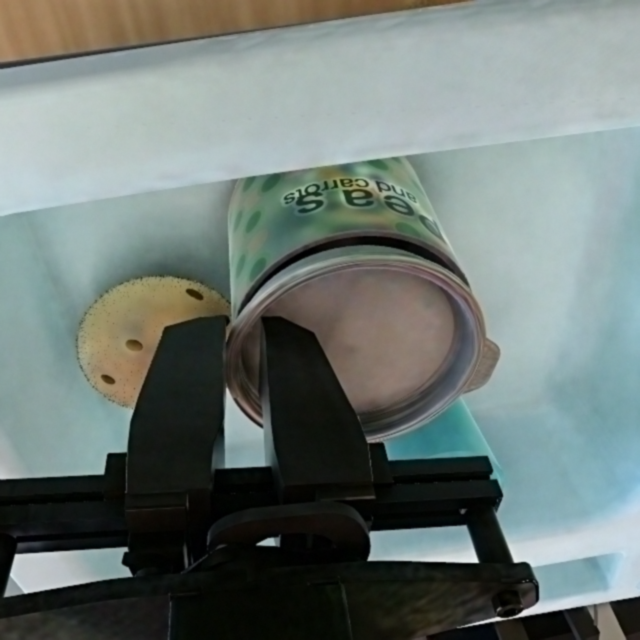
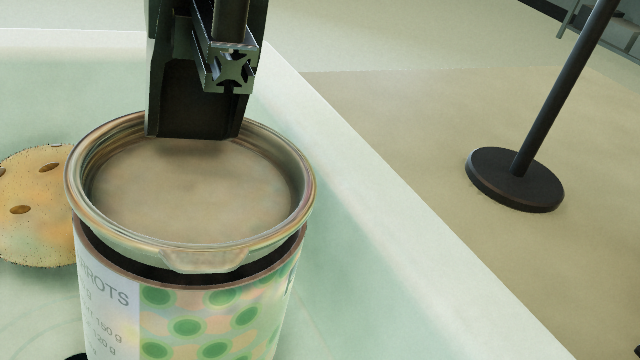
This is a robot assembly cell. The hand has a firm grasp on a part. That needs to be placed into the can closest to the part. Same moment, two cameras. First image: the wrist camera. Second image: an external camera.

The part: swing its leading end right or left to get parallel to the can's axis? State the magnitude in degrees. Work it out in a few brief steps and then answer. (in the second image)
Leading end at (196, 193)
10 mm back along its center line: (198, 164)
If it were straight, that would be at (199, 164)
The difference has a component of 0.2 px left
At about 3.86 px/mm, that's 0.2 / 3.86 = 0.1 mm
Its tail end leans asin(0.1 / 10) = 1° that way, so its leading end points right
Answer: 1° left

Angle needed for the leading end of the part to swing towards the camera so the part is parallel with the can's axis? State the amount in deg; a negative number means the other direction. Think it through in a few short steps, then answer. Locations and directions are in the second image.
Leading end at (196, 193)
10 mm back along its center line: (198, 164)
If it were straight, that would be at (199, 164)
The difference has a component of 0.0 px closer to the camera
At about 2.18 px/mm, that's 0.0 / 2.18 = 0.0 mm
Its tail end leans asin(0.0 / 10) = 0° that way
Answer: 0

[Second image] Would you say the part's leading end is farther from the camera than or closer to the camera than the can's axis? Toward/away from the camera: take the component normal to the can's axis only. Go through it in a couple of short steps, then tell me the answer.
The second image: leading end at (196, 193), can at (196, 203)
The first image: leading end at (351, 339), can at (354, 332)
Let g be the gap along the axis, d the offset away from the second image's camera, and s the offset to the right in the second image
s ≈ -0.3 mm
In the second image it looks 2.7 mm out along the axis: 0.77 g + 0.64 d = 2.7
In the first image it looks 1.4 mm out along the axis: 0.68 g - 0.34 d - 0.65 s = 1.4
Solving: g = 2.4 mm, d = 1.3 mm
Answer: Farther
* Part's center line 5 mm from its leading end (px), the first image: (354, 352)
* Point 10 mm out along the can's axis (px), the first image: (361, 359)
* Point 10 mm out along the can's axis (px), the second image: (199, 174)
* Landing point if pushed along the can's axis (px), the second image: (196, 200)
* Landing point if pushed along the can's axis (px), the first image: (349, 333)

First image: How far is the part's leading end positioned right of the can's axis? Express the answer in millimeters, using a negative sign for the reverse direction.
-1.3

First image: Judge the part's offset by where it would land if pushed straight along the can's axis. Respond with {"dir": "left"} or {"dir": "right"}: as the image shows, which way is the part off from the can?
{"dir": "left"}
